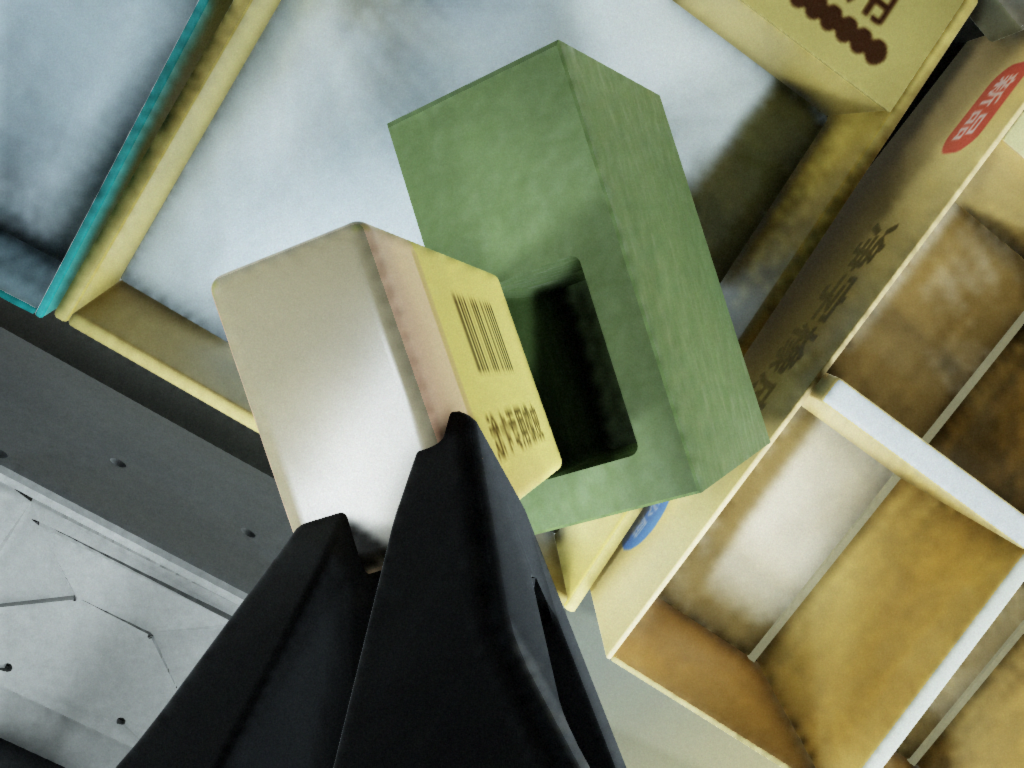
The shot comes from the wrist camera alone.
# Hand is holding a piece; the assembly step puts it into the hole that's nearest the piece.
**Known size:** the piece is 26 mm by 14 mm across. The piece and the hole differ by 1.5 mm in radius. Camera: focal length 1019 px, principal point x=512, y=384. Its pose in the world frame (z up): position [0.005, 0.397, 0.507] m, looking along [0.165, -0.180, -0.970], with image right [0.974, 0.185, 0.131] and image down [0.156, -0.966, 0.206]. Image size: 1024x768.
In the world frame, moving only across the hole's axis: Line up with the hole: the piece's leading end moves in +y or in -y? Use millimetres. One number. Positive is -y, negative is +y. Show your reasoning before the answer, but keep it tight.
Move down in the image ≈ -0.2 mm, along [0.35, -0.91, 0.22]
Move away from the camera ≈ -2.7 mm, along [-0.76, -0.42, -0.50]
y: -0.2 × -0.91 + -2.7 × -0.42 = 1.3 mm
Final answer: -1.3
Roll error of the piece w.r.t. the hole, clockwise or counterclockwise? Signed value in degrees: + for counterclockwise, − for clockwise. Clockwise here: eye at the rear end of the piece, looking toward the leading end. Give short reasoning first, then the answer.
Across its leading end, its midline runs from x=446, y=290 to x=514, y=484
Matched to the hole, that would run from x=449, y=289 to x=510, y=485
So it's rolled about 2° counterclockwise
Final answer: 2
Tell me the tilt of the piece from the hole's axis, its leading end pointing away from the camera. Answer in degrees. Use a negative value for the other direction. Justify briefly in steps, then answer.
Leading end at x=480, y=387
50 mm back along its center line: x=344, y=405
If it were straight, that would be at x=204, y=445
The difference has a component of 130.5 px toward the camera
At about 9.92 px/mm, that's 130.5 / 9.92 = 13.2 mm
Its rear end leans asin(13.2 / 50) = 15° that way, so its leading end points away from the camera
Final answer: 15
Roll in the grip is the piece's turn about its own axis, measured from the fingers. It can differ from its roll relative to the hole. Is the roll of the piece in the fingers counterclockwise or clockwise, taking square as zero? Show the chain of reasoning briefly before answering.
Across its leading end, its midline runs from x=446, y=290 to x=514, y=484
Square in the fingers, that would run from x=449, y=289 to x=510, y=485
So it's rolled about 2° counterclockwise
Final answer: Counterclockwise
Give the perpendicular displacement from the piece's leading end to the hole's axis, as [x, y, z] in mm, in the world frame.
[2.0, 1.3, 1.3]
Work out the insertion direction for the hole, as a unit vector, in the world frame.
[0.55, 0.01, -0.84]
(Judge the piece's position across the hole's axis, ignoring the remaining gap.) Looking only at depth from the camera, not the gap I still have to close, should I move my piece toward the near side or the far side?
Toward the near side.
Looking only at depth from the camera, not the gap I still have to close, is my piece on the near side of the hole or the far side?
It's on the far side.
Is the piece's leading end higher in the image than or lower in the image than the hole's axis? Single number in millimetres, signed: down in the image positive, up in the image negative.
0.2
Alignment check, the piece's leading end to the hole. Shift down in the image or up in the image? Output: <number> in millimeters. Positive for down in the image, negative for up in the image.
-0.2
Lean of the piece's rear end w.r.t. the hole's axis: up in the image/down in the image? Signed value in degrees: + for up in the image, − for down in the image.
1
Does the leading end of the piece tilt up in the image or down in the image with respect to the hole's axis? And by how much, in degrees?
Down, 1°
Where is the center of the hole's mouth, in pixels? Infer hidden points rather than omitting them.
x=554, y=370
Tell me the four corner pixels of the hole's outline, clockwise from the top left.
x=474, y=292, x=577, y=252, x=640, y=453, x=533, y=483
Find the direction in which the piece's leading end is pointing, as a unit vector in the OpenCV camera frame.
[0.18, -0.03, 0.98]
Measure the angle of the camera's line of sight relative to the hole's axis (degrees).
23°
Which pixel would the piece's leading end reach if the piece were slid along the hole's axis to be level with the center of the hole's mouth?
x=538, y=375
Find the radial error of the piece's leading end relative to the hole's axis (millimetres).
2.7 mm
